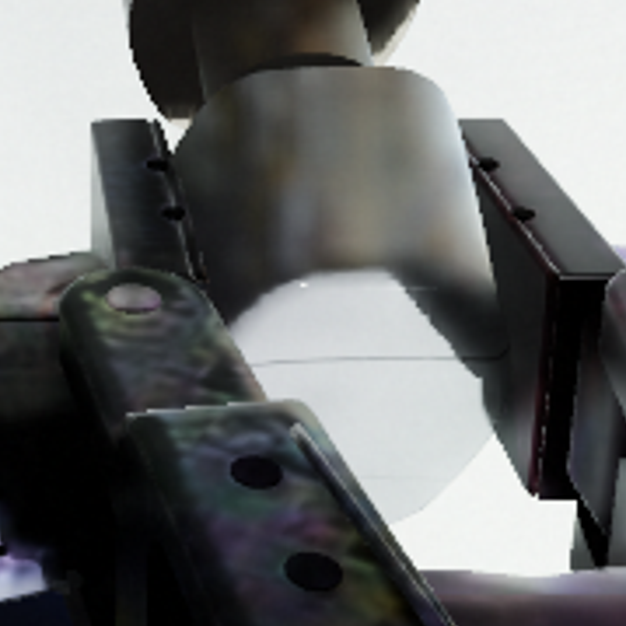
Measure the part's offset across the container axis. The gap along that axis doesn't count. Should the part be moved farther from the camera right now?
No
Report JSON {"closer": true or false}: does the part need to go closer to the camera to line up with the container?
{"closer": true}
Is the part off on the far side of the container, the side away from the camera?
Yes
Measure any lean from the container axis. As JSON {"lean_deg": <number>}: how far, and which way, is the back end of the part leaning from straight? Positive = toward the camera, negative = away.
{"lean_deg": 5}
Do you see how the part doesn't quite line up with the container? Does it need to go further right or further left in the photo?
It needs to go further right.
